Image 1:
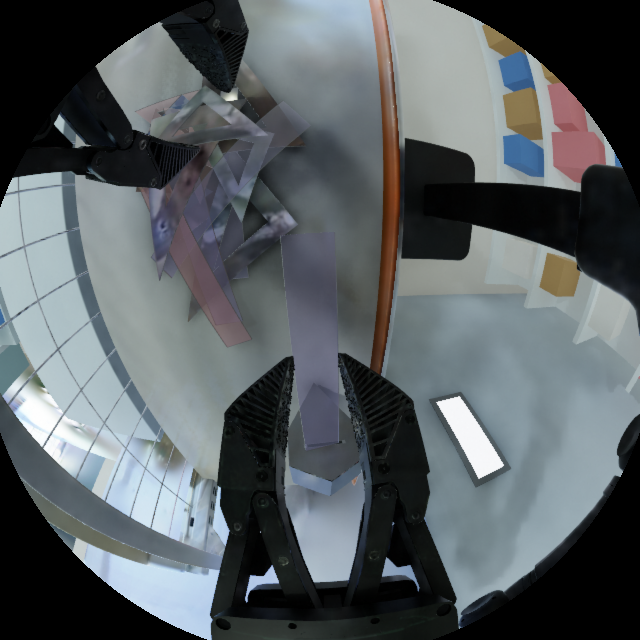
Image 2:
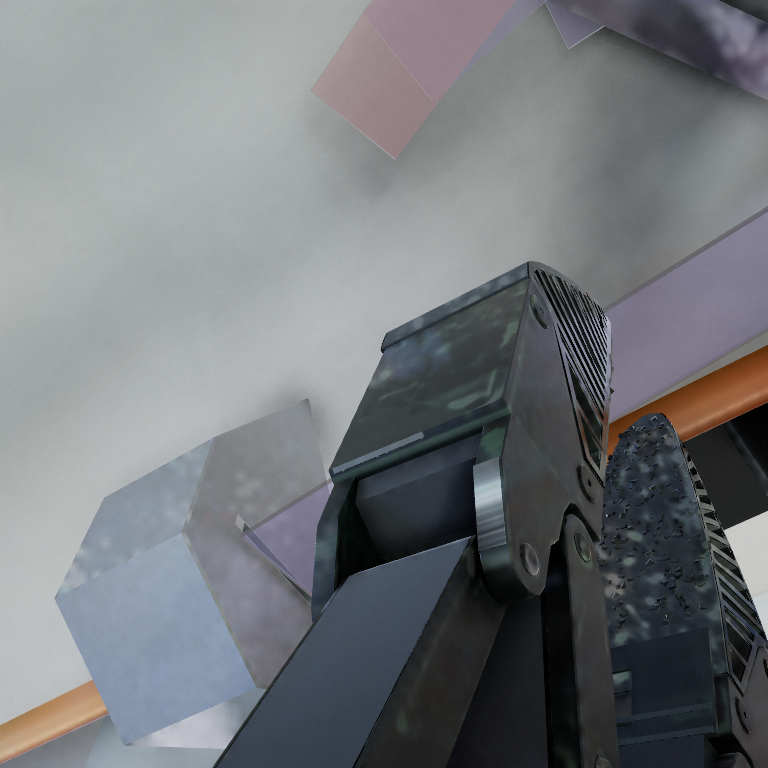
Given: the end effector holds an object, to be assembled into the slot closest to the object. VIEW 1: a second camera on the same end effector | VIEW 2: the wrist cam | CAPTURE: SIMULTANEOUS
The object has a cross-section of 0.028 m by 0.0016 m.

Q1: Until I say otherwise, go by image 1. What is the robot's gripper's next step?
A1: Tilt the object's rear end 3° to the right and 5° nearer to the camera, pivoting on its leading end. Roll it 9° clockwise, as seen from its rear end. Move the object 1.8 mm to the right and 3.9 mm further from the camera. Then push it straight in.
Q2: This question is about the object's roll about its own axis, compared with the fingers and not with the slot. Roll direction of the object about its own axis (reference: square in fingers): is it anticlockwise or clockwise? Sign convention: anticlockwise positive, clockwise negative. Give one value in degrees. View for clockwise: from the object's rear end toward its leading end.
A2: 14
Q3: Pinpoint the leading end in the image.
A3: (322, 446)
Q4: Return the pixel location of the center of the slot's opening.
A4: (324, 444)
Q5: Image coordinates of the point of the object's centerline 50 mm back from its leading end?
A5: (319, 404)
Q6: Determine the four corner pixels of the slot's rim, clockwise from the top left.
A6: (307, 444), (341, 440), (342, 443), (307, 447)
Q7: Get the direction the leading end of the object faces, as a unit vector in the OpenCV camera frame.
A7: [0.05, 0.92, 0.38]
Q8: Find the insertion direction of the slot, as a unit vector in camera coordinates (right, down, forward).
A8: [0.00, 0.88, 0.47]
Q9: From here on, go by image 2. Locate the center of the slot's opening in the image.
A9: (279, 566)
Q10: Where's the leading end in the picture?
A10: (278, 567)
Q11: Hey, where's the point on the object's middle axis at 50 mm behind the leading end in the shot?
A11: (453, 461)
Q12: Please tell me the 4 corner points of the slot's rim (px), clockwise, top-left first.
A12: (244, 522), (314, 598), (313, 607), (242, 530)
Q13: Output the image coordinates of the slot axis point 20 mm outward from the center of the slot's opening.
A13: (347, 533)
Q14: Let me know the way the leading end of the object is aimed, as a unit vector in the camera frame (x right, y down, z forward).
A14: [-0.82, 0.53, 0.20]
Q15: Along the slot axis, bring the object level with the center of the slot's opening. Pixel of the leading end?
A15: (272, 570)
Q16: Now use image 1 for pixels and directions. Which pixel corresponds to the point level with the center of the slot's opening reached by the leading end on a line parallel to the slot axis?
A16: (322, 447)
